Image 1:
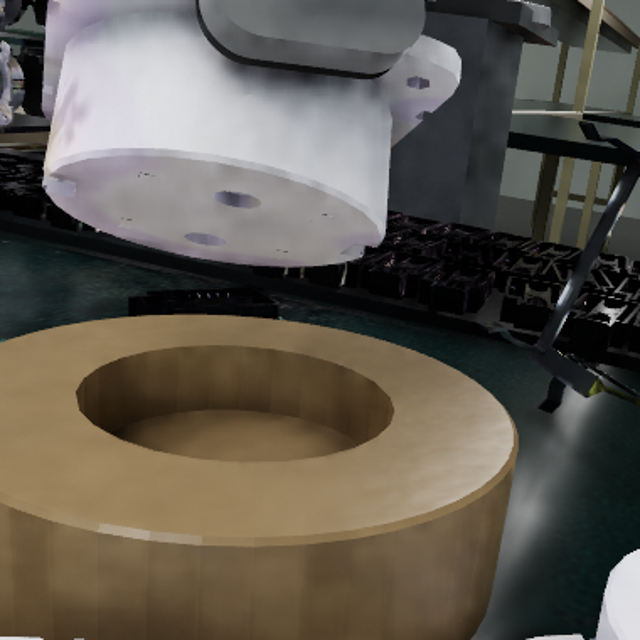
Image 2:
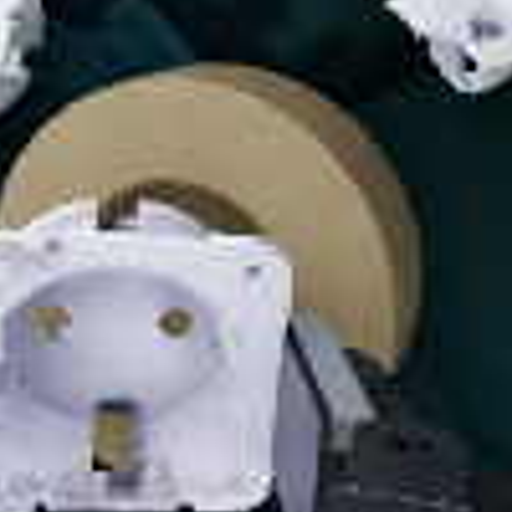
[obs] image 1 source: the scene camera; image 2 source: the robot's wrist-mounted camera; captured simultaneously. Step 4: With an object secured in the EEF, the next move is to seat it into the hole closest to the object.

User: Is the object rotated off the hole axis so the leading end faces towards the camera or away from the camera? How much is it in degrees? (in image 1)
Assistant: 27 degrees towards
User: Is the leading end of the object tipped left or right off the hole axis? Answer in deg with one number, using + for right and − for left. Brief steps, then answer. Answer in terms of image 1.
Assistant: Leading end at [219, 222]
10 mm back along its center line: [228, 145]
If it were straight, that would be at [223, 139]
The difference has a component of 5.1 px right
At about 8.32 px/mm, that's 5.1 / 8.32 = 0.6 mm
Its rear end leans asin(0.6 / 10) = 3° that way, so its leading end points left
Answer: -3
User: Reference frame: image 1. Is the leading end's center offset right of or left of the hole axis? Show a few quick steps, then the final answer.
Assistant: Leading end at [219, 222], hole at [241, 394]
Gap along the axis ≈ 23.7 mm
Pushed straight in, it lands at [212, 397]
Its miss has a component of 28.8 px left
Scale that way ≈ 7.51 px/mm
Offset = 28.8 / 7.51 = 3.8 mm
Answer: Left
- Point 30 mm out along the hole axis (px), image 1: [253, 172]
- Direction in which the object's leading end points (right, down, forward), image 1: [-0.08, 0.99, -0.11]
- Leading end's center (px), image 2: [114, 316]
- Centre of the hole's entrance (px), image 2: [175, 296]
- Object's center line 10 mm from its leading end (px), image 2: [114, 351]
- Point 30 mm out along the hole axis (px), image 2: [98, 355]
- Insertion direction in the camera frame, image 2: [0.41, -0.22, 0.89]
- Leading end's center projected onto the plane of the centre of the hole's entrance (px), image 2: [173, 274]
